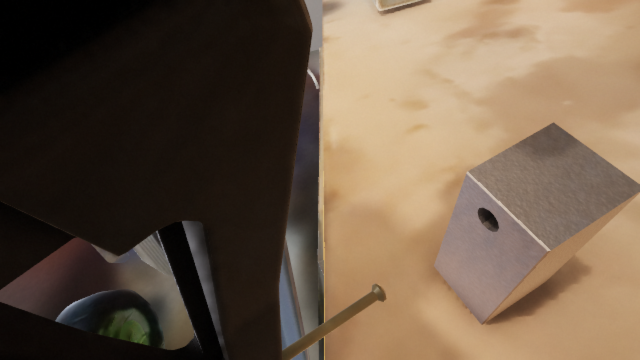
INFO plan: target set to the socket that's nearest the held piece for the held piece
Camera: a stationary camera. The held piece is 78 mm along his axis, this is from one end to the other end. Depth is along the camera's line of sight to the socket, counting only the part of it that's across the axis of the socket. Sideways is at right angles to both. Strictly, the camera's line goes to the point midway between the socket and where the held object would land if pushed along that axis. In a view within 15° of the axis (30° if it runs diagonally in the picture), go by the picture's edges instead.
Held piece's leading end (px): (381, 290)
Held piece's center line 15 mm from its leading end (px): (332, 324)
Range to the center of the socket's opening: 10.8 cm
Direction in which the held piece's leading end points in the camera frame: [0.83, -0.40, 0.39]
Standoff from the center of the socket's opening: 3.36 cm
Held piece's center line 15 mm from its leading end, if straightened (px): (329, 323)
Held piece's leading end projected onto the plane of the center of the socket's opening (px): (487, 225)
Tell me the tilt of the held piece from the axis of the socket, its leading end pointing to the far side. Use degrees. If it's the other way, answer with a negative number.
11
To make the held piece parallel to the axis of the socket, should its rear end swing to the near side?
No
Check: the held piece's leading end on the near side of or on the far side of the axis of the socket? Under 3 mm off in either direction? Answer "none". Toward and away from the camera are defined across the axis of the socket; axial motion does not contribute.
none
